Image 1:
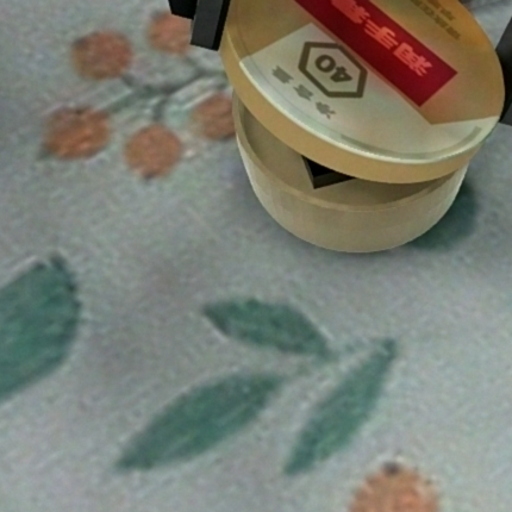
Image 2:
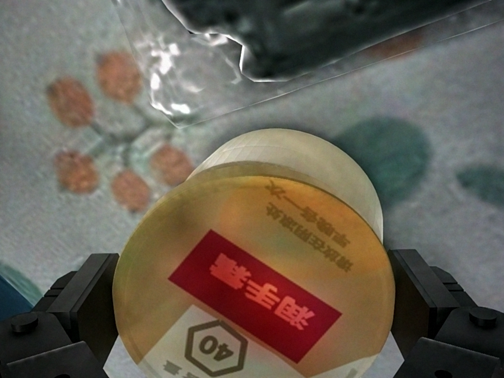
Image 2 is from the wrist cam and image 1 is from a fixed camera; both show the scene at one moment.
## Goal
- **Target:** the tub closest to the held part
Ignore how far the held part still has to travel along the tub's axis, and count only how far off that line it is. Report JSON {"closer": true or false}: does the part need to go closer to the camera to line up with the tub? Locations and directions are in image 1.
{"closer": true}

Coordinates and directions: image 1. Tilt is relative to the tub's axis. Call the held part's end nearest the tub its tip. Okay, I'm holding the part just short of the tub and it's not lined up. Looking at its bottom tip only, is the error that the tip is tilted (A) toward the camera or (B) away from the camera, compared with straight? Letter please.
A

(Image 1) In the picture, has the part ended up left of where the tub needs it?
No

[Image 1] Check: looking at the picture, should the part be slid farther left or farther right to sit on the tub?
Farther left

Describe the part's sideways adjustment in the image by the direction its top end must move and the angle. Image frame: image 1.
Left, 17°

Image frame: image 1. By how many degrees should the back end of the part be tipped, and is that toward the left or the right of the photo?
17°, toward the left.

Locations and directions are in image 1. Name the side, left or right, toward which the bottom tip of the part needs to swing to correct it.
right
